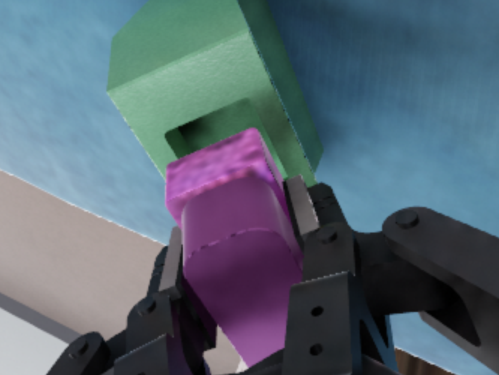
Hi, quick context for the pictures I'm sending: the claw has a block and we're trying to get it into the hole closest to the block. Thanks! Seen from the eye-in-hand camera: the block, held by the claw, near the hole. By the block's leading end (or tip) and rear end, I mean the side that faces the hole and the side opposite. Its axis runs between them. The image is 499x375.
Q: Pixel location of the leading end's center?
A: (248,214)

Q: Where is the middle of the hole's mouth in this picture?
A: (238,176)

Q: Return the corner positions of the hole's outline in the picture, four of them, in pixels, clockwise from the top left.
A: (162,133), (248,95), (305,213), (230,243)

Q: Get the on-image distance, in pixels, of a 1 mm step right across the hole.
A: 2.5

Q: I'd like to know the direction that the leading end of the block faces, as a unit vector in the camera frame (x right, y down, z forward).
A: [-0.05, -0.46, 0.89]

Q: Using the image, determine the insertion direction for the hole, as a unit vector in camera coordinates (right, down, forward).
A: [-0.11, -0.52, 0.85]

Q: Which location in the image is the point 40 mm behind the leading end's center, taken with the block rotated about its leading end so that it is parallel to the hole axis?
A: (274,317)

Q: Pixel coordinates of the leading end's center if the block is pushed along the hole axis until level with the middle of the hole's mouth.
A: (236,164)

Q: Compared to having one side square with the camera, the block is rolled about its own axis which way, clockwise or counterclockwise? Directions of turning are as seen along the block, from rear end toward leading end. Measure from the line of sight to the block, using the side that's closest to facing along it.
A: counterclockwise

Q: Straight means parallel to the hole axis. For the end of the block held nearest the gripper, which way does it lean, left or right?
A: left

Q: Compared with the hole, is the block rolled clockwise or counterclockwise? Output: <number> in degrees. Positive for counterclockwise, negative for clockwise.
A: 1

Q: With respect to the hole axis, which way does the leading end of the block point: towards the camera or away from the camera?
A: away

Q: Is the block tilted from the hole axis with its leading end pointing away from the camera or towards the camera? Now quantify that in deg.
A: away, 5°

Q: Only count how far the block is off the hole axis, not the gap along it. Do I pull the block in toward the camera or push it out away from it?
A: Push it out away from the camera, 6.3 mm.

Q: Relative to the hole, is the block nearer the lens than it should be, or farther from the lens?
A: Nearer
